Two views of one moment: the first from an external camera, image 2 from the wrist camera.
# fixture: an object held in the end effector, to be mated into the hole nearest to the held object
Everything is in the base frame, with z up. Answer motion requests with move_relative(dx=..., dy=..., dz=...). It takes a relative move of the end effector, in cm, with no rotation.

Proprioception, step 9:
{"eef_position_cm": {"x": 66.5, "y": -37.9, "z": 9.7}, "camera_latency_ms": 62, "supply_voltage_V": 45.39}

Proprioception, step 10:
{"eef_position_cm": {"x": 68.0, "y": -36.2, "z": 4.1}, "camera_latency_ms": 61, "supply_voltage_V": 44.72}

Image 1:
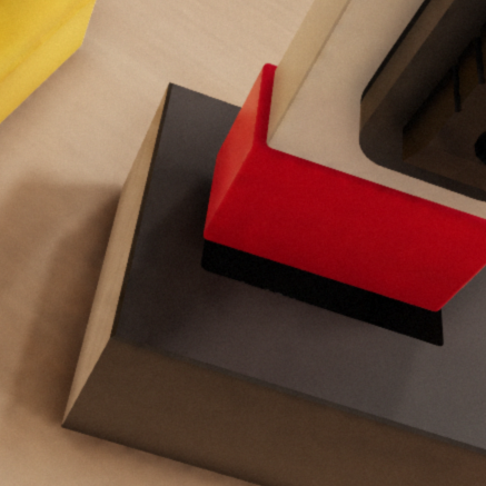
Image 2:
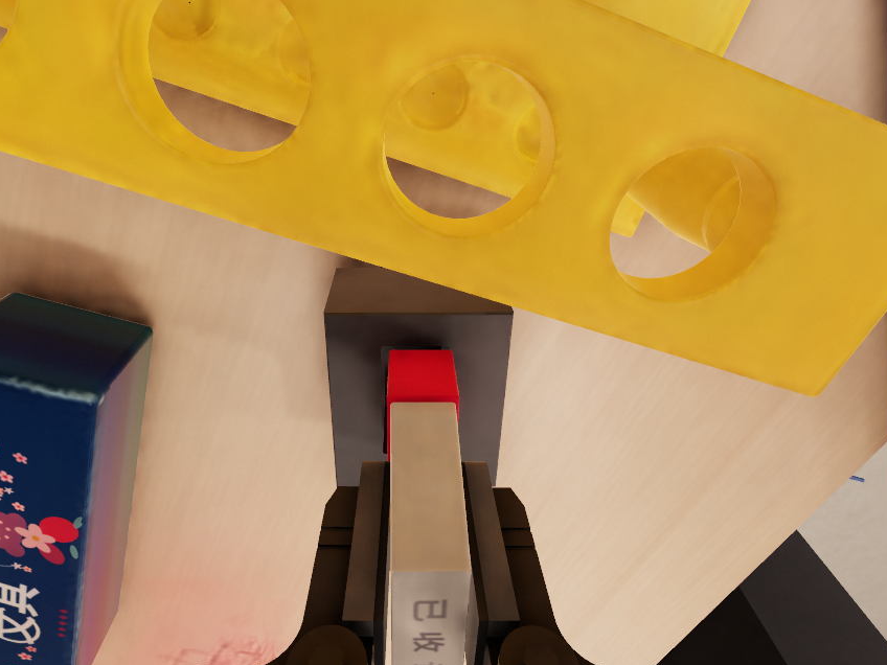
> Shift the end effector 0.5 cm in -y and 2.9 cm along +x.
move_relative(dx=2.9, dy=-0.5, dz=0.0)
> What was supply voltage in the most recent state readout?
44.72 V
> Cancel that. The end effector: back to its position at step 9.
move_relative(dx=-1.5, dy=-1.7, dz=5.6)
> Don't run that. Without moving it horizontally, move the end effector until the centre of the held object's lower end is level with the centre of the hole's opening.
move_relative(dx=0.0, dy=0.0, dz=-0.4)
